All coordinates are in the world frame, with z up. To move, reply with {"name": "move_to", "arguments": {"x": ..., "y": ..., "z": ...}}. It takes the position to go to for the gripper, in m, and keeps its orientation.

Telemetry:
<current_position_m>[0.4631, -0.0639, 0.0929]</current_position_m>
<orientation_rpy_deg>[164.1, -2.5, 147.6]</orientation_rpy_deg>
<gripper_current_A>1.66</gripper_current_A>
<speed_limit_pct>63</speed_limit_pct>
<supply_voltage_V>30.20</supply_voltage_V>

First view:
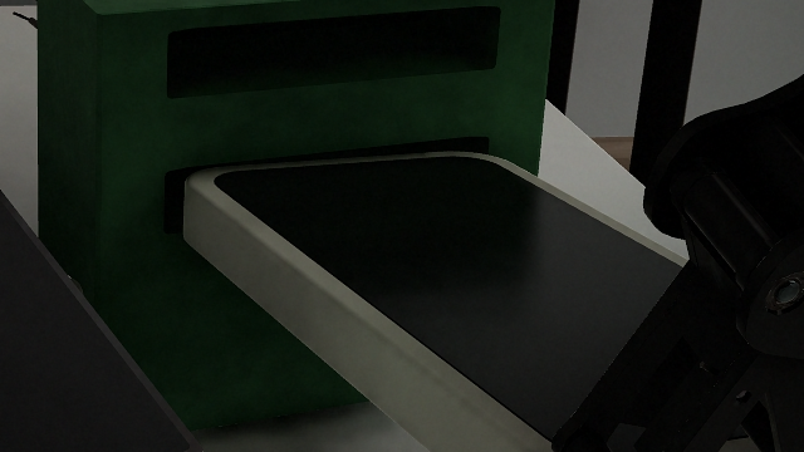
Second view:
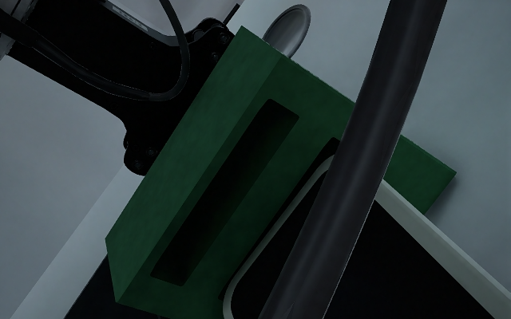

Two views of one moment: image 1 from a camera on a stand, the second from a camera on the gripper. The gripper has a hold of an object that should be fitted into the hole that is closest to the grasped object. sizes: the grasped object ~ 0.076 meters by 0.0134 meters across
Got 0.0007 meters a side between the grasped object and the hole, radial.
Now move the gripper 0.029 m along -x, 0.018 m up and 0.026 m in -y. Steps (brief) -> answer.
Now at [0.4631, -0.0639, 0.0929]
Move by [-0.0290, -0.0260, 0.0180]
x: 0.4631 - 0.0290 = 0.4341
y: -0.0639 - 0.0260 = -0.0899
z: 0.0929 + 0.0180 = 0.1109
Answer: {"name": "move_to", "arguments": {"x": 0.4341, "y": -0.0899, "z": 0.1109}}

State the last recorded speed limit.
63%
